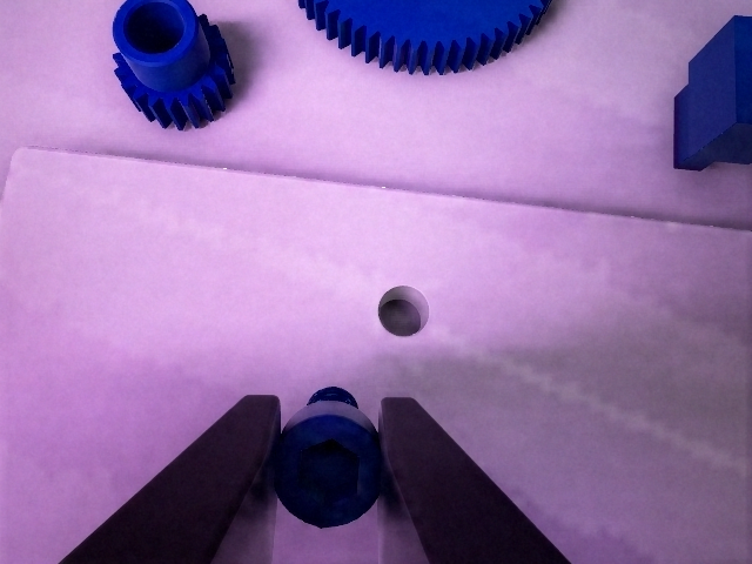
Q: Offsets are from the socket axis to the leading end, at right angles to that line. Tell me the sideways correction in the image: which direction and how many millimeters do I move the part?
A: Right, 12.2 mm

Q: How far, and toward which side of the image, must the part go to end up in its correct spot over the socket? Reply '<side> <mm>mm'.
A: right 12.2mm

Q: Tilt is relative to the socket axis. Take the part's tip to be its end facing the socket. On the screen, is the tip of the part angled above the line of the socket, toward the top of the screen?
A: Yes

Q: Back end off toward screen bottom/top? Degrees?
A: Toward screen bottom, 12.9°

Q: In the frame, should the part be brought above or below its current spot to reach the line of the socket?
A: Above

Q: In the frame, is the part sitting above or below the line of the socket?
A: Below
